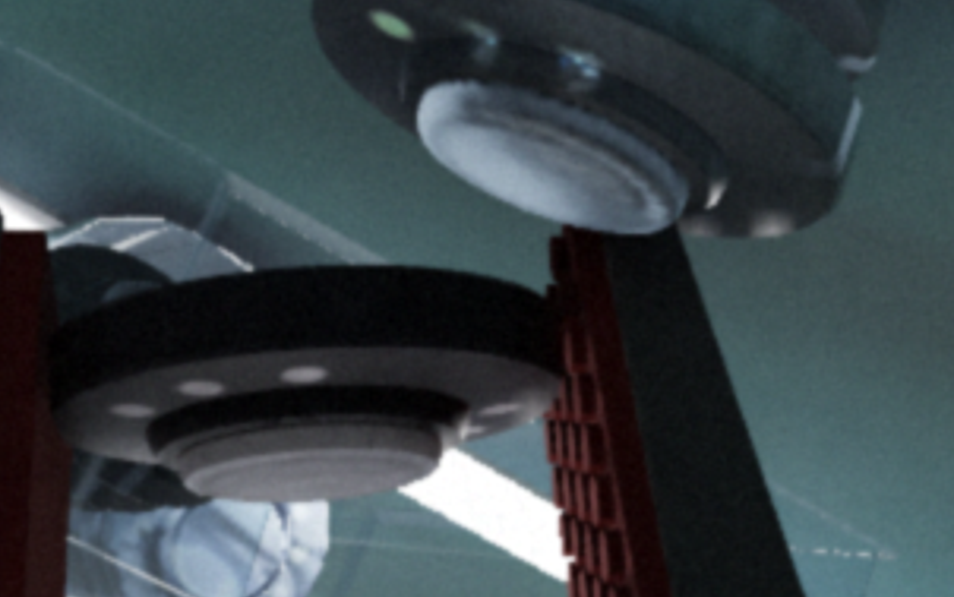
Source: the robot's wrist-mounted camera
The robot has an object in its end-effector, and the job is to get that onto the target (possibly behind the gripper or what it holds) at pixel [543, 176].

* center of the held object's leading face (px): (302, 338)
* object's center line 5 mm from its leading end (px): (307, 409)
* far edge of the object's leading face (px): (291, 398)
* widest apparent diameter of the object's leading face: 518 px
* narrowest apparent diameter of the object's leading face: 133 px
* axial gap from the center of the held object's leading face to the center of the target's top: 11.9 mm
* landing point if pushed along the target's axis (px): (363, 186)
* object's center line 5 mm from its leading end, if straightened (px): (275, 404)
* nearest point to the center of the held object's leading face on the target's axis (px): (480, 346)

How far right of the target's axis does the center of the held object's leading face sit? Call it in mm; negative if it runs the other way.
-11.0

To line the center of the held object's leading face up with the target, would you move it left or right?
right

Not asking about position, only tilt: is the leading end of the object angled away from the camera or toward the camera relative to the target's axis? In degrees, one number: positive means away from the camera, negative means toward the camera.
2

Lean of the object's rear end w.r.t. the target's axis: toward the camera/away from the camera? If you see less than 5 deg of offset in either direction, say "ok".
ok

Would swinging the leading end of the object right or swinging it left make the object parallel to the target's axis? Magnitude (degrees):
25 deg right

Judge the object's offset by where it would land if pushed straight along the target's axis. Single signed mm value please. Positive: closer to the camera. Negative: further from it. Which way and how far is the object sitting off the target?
-16.6

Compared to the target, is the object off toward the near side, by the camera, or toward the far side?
Toward the far side, 16.6 mm.
